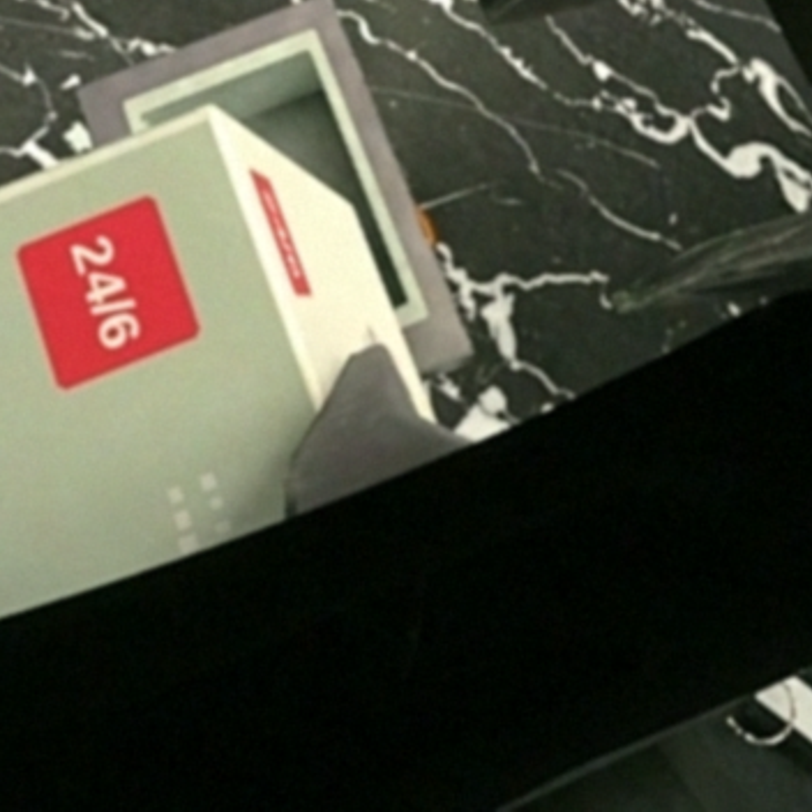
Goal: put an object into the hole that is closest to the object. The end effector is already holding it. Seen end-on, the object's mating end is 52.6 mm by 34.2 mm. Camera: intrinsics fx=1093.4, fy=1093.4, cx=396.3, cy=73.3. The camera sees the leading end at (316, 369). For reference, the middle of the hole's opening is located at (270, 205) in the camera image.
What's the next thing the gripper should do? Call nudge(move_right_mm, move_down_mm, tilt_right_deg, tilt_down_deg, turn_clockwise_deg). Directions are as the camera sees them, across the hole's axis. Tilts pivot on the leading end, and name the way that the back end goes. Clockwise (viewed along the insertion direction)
nudge(-10.3, -31.3, 1, -6, 0)
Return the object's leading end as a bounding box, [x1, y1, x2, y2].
[183, 201, 456, 547]
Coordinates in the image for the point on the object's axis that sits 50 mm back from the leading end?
(265, 394)
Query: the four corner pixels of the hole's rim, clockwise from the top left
(139, 114), (309, 47), (409, 302), (227, 377)
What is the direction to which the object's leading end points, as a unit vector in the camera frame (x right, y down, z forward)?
[0.07, 0.20, 0.98]
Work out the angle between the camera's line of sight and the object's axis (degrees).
9 degrees
